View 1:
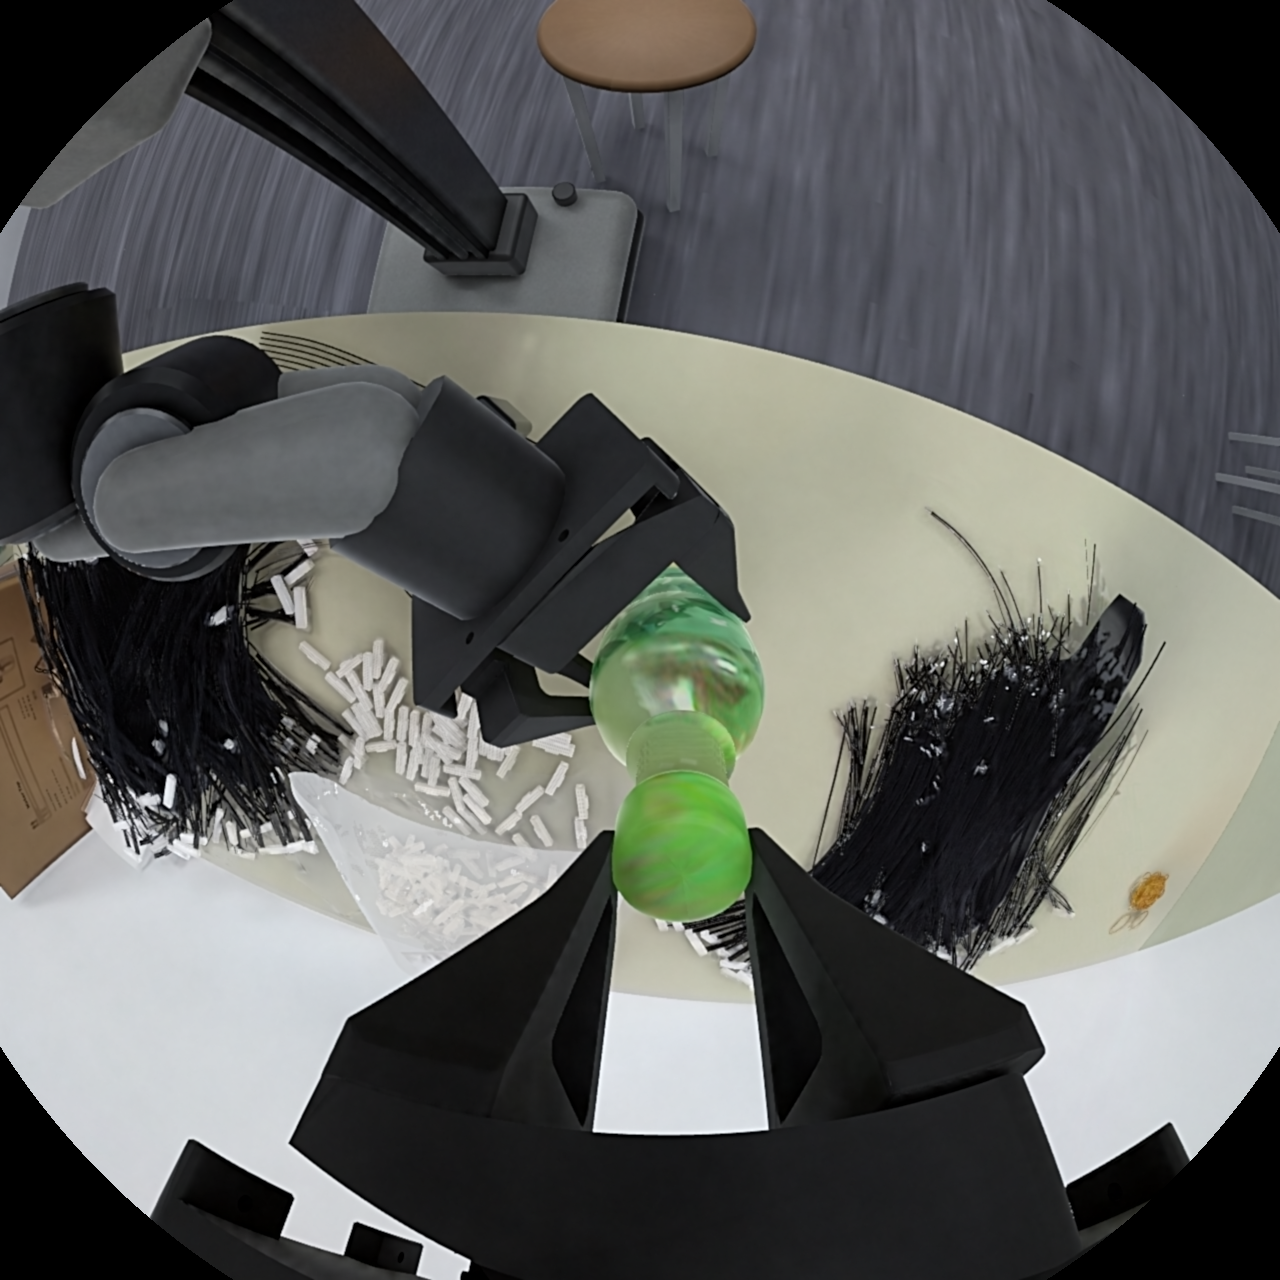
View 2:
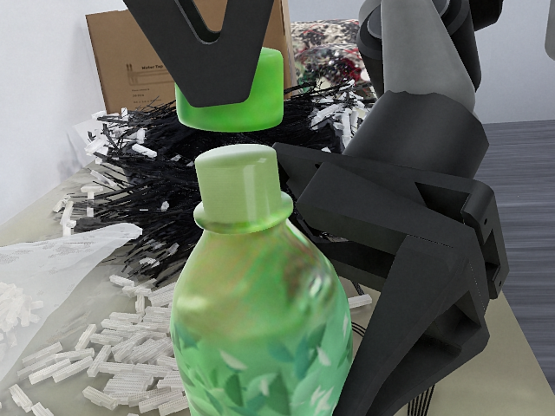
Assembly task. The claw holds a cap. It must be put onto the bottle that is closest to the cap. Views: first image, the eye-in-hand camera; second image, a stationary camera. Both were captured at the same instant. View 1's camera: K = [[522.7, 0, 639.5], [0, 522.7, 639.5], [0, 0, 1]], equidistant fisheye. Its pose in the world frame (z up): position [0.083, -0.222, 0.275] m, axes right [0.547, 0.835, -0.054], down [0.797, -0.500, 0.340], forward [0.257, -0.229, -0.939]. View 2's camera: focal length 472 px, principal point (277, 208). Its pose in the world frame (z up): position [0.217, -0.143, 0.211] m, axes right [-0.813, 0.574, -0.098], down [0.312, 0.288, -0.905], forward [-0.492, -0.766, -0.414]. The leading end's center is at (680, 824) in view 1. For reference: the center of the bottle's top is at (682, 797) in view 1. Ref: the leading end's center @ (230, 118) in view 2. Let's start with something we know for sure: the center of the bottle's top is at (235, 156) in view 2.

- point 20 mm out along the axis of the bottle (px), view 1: (683, 850)
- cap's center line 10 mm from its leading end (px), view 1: (681, 848)
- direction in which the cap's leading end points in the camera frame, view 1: [0.05, -0.22, 0.98]
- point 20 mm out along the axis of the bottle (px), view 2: (225, 87)
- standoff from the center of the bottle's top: 11.2 mm
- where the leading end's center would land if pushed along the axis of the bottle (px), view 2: (236, 155)
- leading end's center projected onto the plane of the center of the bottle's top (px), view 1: (679, 796)
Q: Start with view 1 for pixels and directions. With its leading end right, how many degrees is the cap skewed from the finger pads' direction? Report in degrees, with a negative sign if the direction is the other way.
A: 0
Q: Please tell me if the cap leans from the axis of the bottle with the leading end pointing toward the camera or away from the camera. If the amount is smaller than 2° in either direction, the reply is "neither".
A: away
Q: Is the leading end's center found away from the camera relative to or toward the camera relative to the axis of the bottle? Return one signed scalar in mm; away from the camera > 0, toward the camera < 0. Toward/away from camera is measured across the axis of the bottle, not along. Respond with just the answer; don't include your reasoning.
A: -0.2
